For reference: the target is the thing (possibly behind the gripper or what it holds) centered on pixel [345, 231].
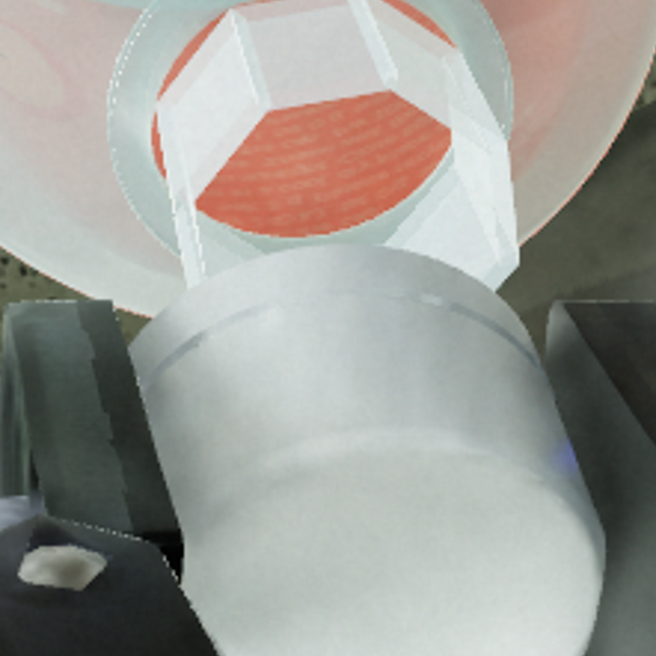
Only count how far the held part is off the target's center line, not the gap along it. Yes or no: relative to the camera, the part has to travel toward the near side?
Yes

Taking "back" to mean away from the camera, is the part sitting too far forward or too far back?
too far back

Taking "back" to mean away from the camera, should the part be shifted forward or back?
forward

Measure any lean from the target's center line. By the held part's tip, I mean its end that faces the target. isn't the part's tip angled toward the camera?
yes

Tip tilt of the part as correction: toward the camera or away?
As correction, the tip should be tilted 10° away from the camera.

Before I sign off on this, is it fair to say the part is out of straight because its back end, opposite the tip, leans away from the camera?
Yes

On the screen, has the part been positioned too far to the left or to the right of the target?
It has been positioned too far to the left.

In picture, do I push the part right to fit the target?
Yes

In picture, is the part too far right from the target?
No
